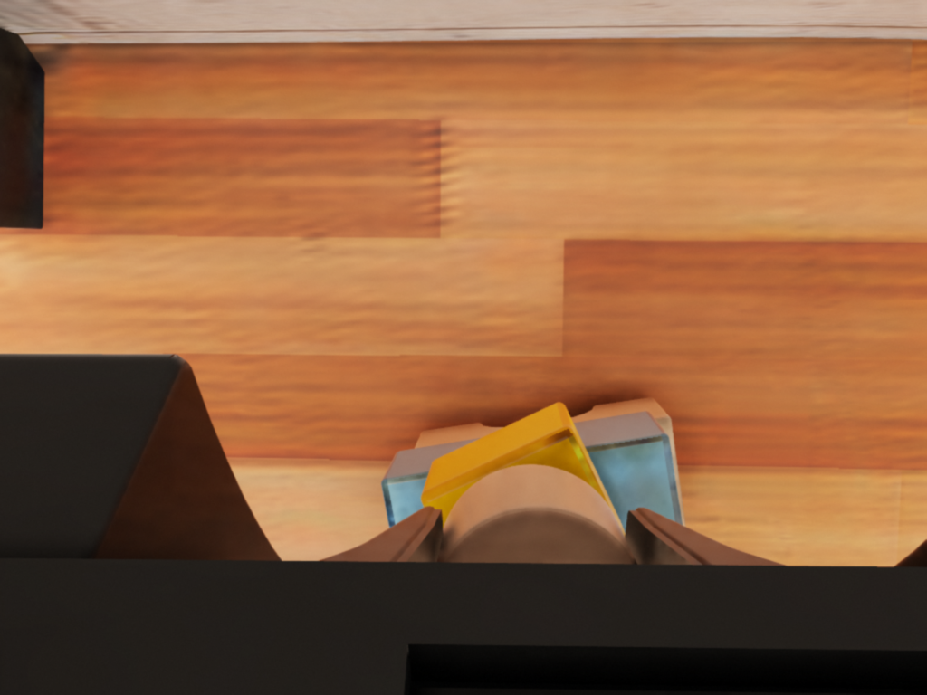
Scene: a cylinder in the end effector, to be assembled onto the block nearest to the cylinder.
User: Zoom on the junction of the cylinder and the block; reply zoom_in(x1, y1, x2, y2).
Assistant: zoom_in(330, 245, 780, 695)
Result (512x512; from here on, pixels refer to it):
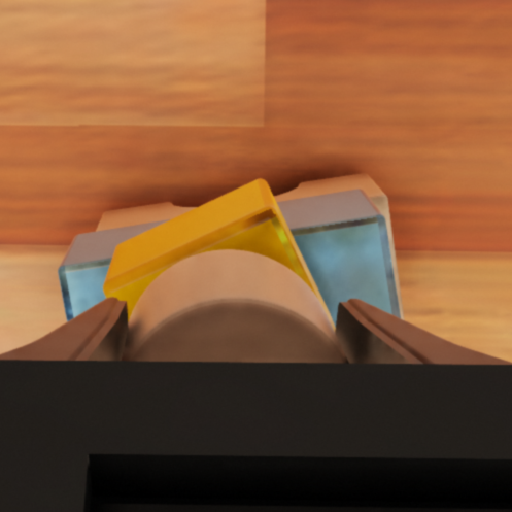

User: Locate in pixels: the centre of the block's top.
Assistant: [226, 330]

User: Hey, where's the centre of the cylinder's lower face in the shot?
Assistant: [228, 351]

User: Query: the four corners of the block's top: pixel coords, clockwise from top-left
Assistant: [98, 287], [273, 205], [354, 373], [180, 451]

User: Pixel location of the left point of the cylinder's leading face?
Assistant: [124, 357]

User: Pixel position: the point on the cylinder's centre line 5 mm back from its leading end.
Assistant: [229, 361]

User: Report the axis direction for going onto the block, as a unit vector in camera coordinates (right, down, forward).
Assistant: [0.04, -0.11, 0.99]

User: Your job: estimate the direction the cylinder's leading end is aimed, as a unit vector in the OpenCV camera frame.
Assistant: [0.04, -0.07, 1.00]

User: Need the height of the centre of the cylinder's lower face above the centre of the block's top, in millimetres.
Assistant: 17.7 mm

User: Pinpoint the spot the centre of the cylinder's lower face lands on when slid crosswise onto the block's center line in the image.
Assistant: [229, 367]

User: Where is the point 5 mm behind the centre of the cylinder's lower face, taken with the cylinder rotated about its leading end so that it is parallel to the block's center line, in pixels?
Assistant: [229, 362]

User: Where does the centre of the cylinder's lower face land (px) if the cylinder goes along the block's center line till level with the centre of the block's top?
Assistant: [225, 315]

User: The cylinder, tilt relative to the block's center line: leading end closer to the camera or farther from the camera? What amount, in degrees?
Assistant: farther, 2.1°

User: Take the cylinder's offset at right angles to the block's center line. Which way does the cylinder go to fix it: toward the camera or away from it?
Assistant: Away from the camera, 2.3 mm.

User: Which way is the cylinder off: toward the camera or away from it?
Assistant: Toward the camera, 2.3 mm.

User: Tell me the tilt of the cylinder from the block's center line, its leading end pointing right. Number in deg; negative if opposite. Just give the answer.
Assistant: -0.4
